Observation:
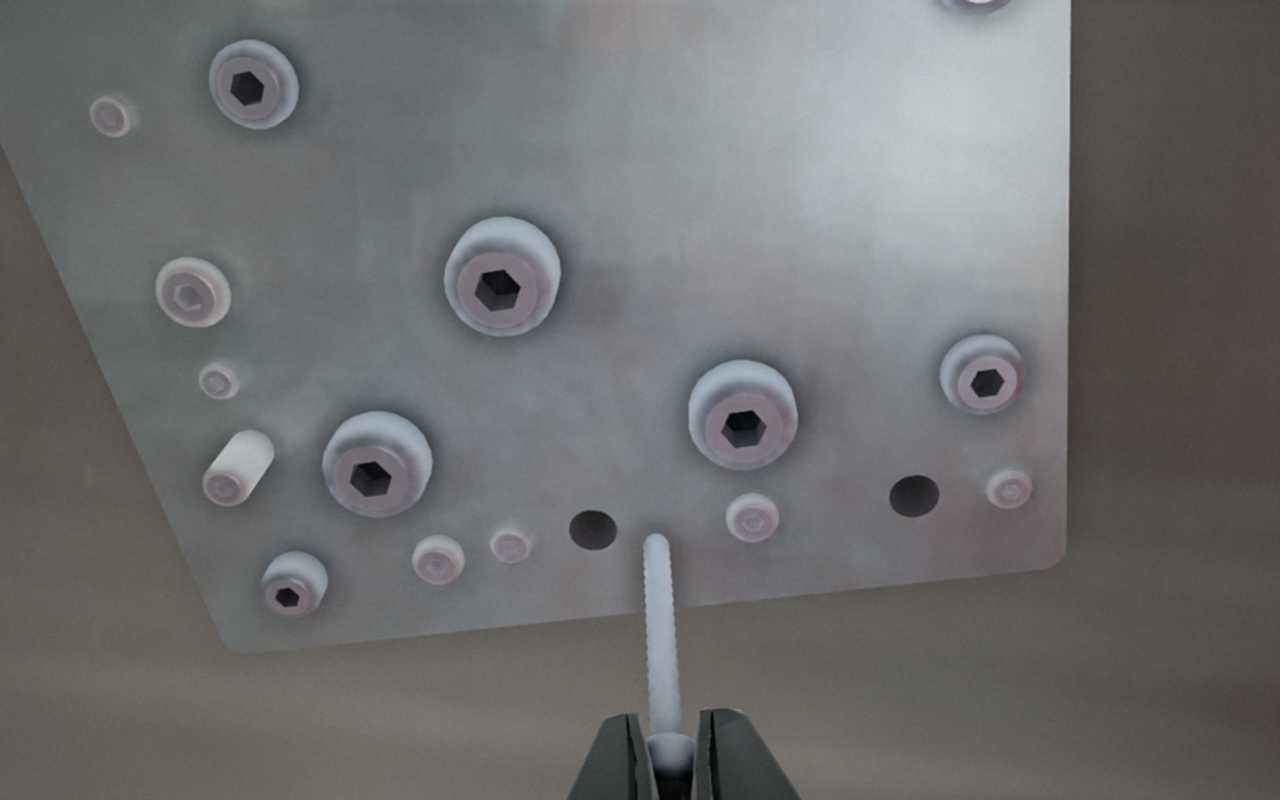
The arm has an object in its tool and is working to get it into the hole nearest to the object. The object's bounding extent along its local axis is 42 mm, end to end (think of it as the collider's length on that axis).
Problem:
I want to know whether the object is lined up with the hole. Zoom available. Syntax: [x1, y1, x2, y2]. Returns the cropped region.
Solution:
[550, 470, 800, 720]
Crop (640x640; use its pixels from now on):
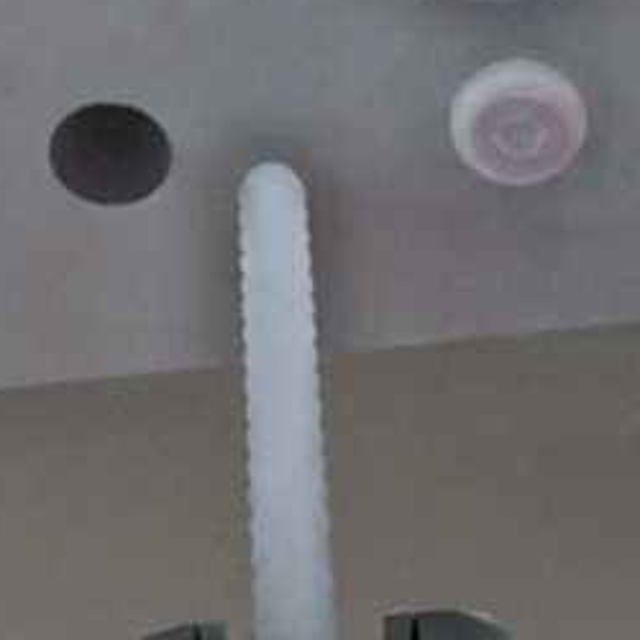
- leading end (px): (271, 185)
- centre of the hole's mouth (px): (110, 154)
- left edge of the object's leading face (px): (237, 183)
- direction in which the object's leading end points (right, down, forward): [-0.02, -0.44, 0.90]
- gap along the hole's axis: 2.0 mm
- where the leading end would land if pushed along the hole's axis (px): (272, 162)

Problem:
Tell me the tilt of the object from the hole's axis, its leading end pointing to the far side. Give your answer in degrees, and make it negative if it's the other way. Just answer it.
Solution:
1

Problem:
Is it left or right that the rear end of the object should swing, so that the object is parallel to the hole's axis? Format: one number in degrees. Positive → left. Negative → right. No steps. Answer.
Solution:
3

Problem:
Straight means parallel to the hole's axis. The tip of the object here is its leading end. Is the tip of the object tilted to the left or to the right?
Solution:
The tip is tilted to the left.
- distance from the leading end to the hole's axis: 8.1 mm
